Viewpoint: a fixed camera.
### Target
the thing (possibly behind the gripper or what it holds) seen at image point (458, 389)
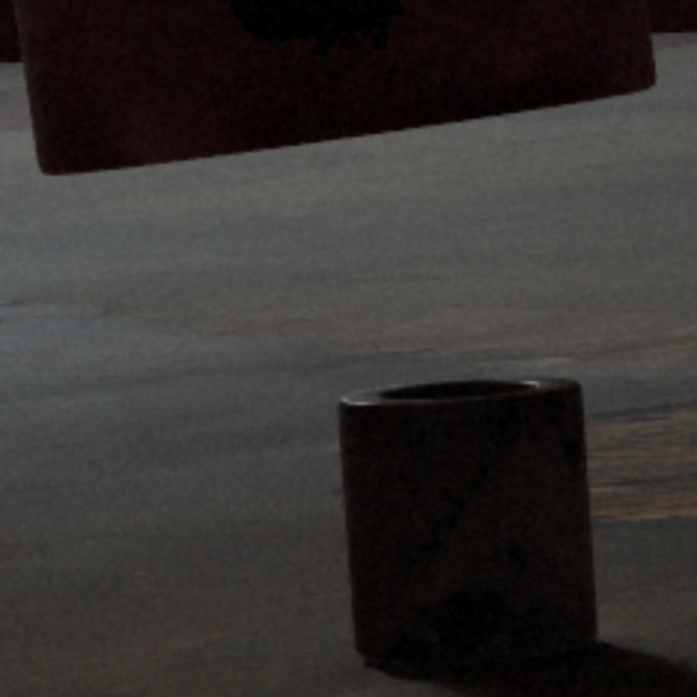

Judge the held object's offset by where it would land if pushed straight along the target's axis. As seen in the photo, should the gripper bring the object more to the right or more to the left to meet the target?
It should bring it more to the right.
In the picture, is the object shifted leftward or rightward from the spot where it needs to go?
It's shifted leftward.
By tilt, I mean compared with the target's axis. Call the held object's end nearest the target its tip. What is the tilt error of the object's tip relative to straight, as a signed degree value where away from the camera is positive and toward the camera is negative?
-1.7°
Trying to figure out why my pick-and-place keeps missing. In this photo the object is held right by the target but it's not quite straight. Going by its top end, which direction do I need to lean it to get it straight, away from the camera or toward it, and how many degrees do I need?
Toward the camera, 1.7°
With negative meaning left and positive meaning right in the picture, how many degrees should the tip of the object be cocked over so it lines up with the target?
-4.2°
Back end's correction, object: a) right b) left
a
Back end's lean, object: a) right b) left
b
